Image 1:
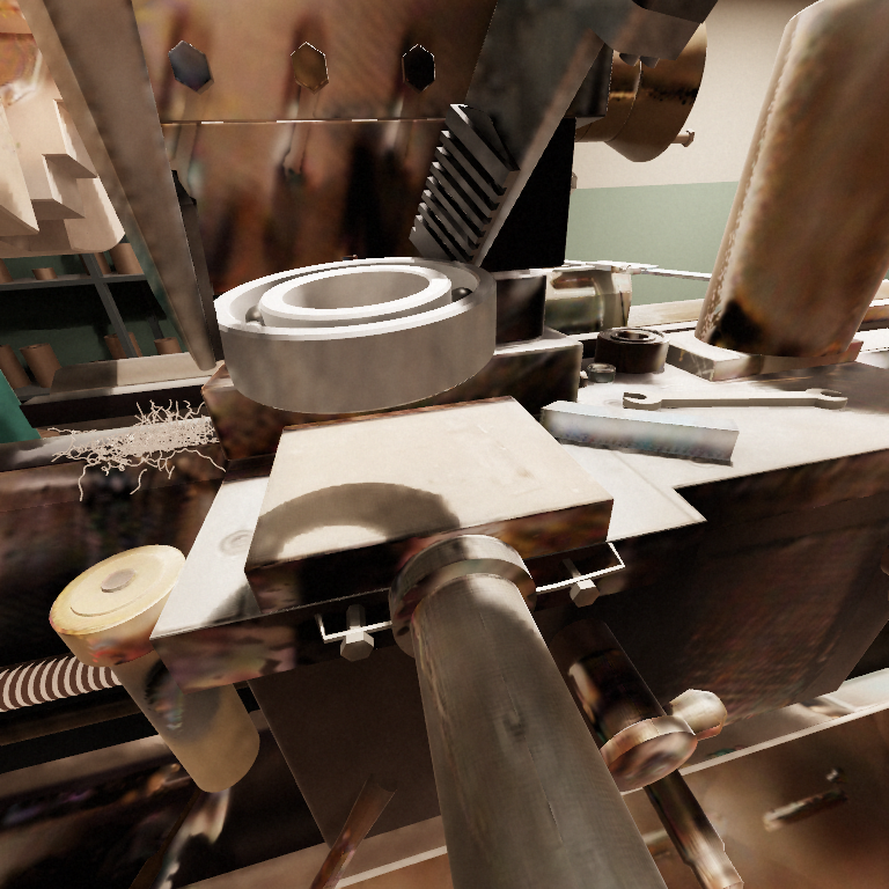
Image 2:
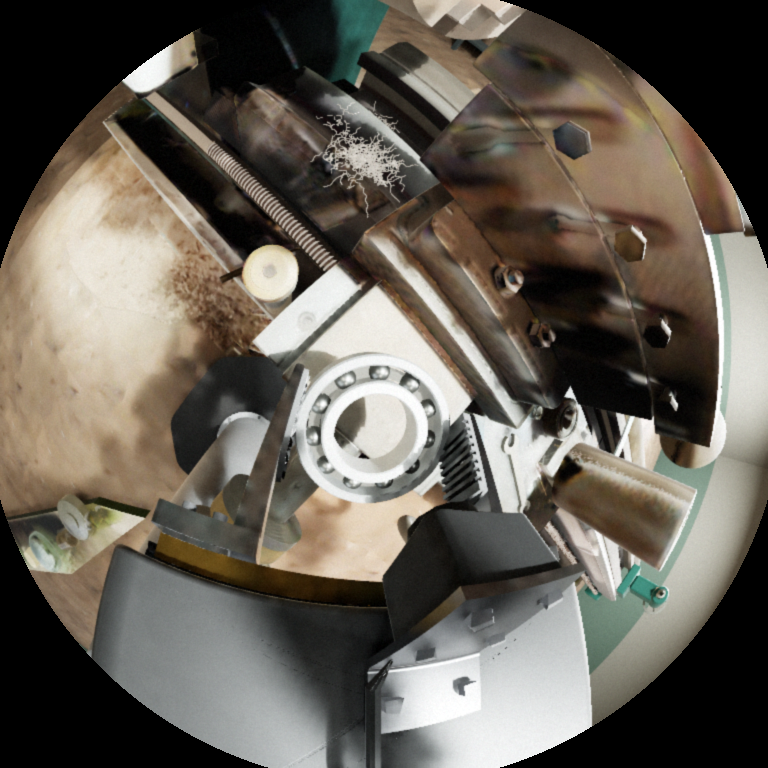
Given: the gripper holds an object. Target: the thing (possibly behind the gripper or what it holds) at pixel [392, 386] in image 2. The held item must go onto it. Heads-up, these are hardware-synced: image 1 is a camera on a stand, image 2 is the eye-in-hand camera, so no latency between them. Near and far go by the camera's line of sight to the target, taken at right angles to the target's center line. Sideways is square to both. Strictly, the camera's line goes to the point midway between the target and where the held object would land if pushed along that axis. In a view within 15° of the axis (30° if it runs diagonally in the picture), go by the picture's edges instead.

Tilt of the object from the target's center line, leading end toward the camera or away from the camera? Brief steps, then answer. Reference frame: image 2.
Leading end at (369, 424)
10 mm back along its center line: (373, 430)
If it were straight, that would be at (375, 429)
The difference has a component of 1.2 px toward the camera
At about 2.04 px/mm, that's 1.2 / 2.04 = 0.6 mm
Its rear end leans asin(0.6 / 10) = 3° that way, so its leading end points away from the camera
Answer: away
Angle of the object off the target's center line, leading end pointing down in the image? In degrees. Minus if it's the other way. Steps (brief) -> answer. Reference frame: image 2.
Leading end at (369, 424)
10 mm back along its center line: (373, 430)
If it were straight, that would be at (375, 429)
The difference has a component of 2.0 px down in the image
At about 2.18 px/mm, that's 2.0 / 2.18 = 0.9 mm
Its rear end leans asin(0.9 / 10) = 5° that way, so its leading end points up in the image
Answer: -5
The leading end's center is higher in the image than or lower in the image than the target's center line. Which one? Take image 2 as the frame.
lower
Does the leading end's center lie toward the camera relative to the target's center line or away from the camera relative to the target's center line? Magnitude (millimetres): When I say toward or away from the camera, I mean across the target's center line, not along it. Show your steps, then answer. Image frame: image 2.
Image 2: leading end at (369, 424), target at (392, 386)
Image 1: leading end at (368, 349), target at (418, 455)
Let g be the gap along the axis, d the offset away from image 2's camera, and s the offset downward in image 2
s ≈ 25.1 mm
In image 2 it looks -4.2 mm out along the axis: 0.37 g + 0.91 d - 0.16 s = -4.2
In image 1 it looks 30.6 mm out along the axis: 0.86 g + 0.19 d - 0.47 s = 30.6
Solving: g = 54.2 mm, d = -22.2 mm
Answer: toward, 22.2 mm
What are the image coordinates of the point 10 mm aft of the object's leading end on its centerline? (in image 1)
(361, 313)
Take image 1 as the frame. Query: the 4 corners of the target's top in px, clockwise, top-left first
(282, 426), (512, 394), (618, 498), (240, 571)
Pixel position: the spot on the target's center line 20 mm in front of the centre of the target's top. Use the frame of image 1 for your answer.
(414, 411)
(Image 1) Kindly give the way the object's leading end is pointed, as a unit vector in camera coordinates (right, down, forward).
[0.06, 0.81, 0.58]
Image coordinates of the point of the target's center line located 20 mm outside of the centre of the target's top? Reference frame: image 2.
(403, 390)
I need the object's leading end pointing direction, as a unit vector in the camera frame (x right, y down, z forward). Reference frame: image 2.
[-0.23, -0.17, 0.96]
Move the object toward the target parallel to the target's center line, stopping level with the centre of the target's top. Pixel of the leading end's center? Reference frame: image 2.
(347, 403)
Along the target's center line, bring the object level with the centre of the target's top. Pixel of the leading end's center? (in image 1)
(390, 505)
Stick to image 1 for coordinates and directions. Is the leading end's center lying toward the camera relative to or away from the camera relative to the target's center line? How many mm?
toward, 31.0 mm
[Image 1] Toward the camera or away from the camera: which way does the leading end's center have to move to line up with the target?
away
